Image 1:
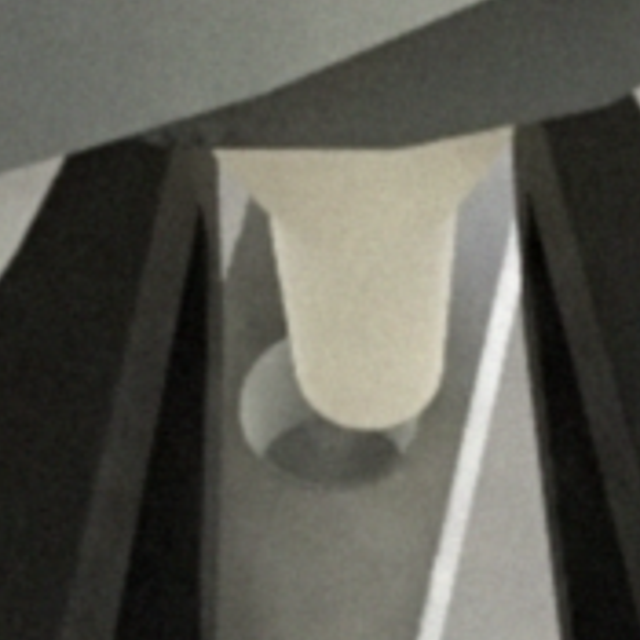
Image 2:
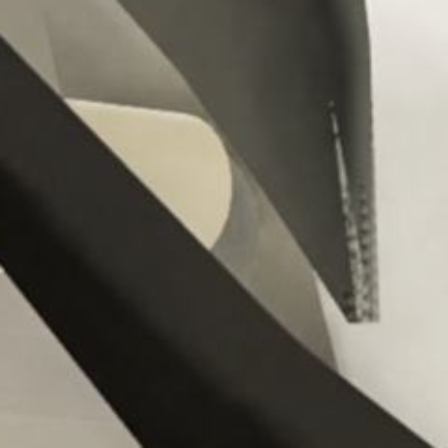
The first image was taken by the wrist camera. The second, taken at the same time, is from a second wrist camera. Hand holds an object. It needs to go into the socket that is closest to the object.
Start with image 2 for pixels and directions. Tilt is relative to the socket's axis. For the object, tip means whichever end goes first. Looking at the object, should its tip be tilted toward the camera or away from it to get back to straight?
away
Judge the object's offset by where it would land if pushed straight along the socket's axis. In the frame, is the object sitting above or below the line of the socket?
Above
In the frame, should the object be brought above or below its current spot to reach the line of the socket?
Below
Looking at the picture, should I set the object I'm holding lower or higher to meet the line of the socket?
lower
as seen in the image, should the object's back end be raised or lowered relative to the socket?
it should be lowered.
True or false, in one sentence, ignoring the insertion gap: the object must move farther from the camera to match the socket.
True, it must move farther from the camera.
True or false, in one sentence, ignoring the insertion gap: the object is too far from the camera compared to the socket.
False, it is not too far from the camera.
